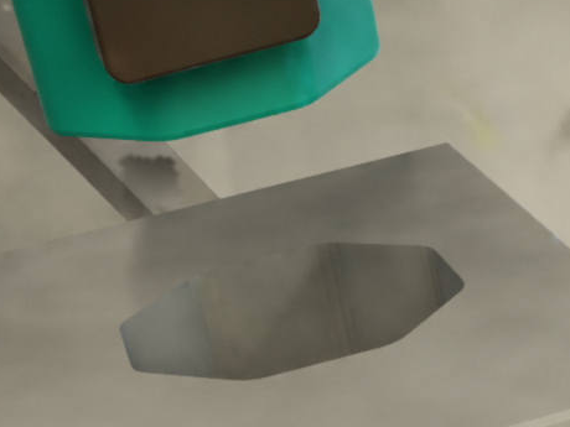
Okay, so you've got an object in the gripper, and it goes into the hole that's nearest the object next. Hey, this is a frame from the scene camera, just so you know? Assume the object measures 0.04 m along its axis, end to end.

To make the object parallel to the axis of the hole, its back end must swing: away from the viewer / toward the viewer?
away
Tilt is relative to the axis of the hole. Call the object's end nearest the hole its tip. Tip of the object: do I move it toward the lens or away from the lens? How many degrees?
Toward the lens, 5°
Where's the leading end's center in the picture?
[208, 75]
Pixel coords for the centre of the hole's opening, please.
[289, 305]
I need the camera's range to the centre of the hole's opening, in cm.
21.9 cm
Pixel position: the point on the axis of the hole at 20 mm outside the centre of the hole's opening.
[252, 143]
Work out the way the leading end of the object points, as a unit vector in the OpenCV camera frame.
[0.16, 0.85, 0.50]
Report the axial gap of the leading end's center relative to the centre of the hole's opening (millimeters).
28.7 mm
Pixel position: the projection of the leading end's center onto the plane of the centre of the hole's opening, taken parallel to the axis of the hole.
[263, 312]
